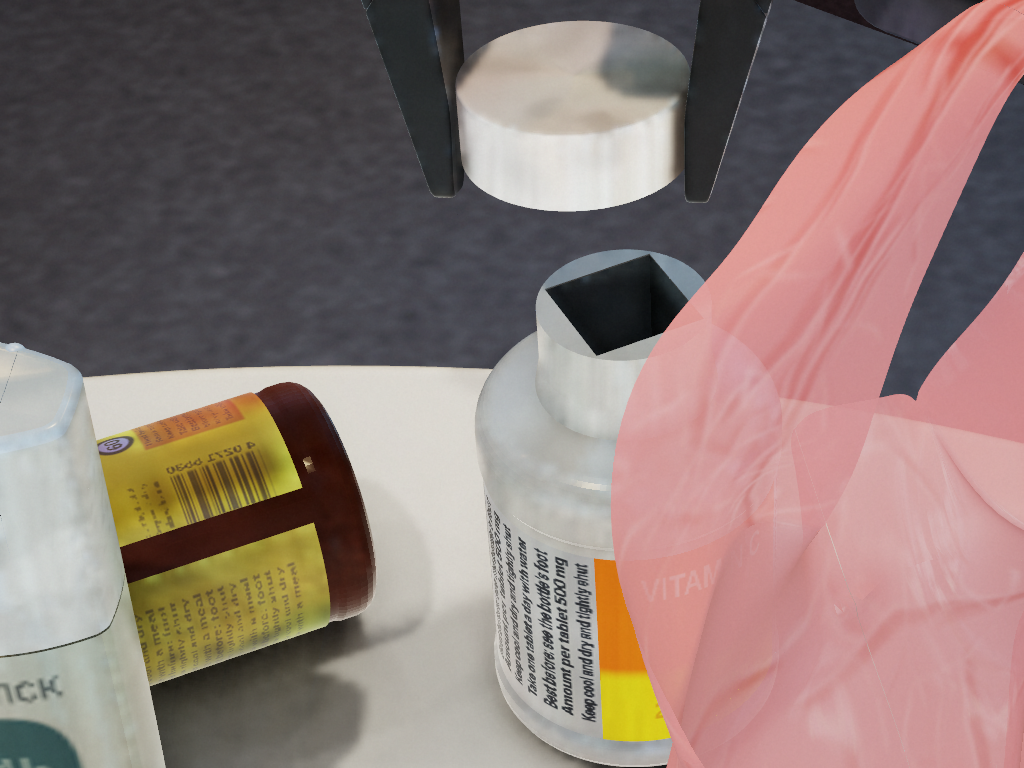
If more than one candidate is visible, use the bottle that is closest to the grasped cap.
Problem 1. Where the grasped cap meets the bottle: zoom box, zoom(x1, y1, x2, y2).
zoom(430, 30, 840, 440)
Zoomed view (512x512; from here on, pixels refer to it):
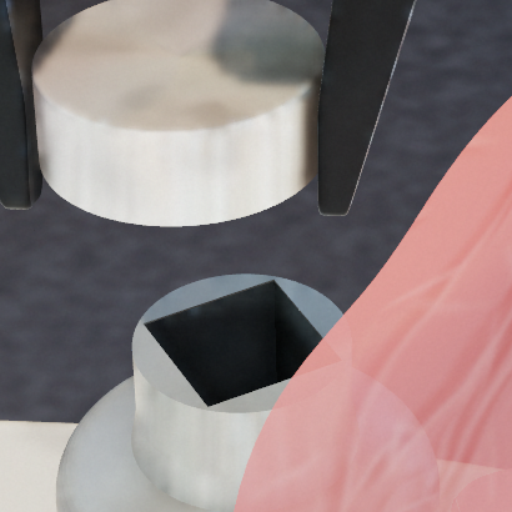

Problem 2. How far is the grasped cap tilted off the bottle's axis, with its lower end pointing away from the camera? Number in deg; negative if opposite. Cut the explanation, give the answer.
-5

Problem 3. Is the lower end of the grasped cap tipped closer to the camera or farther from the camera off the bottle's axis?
closer

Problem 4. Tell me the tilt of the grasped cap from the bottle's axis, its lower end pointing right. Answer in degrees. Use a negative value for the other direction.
0

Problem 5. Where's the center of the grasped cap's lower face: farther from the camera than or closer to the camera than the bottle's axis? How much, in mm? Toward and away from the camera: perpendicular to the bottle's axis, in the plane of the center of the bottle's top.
5.1 mm farther

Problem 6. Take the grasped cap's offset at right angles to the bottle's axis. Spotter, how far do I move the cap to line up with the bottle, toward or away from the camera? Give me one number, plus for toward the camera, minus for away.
+5.1 mm
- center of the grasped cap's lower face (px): (182,149)
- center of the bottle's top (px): (241,341)
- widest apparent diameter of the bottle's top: 219 px
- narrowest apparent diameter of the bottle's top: 137 px
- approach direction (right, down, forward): [0.06, 0.75, 0.65]
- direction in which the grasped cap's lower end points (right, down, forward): [0.06, 0.81, 0.59]
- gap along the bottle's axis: 30.3 mm
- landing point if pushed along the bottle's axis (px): (191,321)
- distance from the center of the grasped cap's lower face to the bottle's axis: 8.6 mm
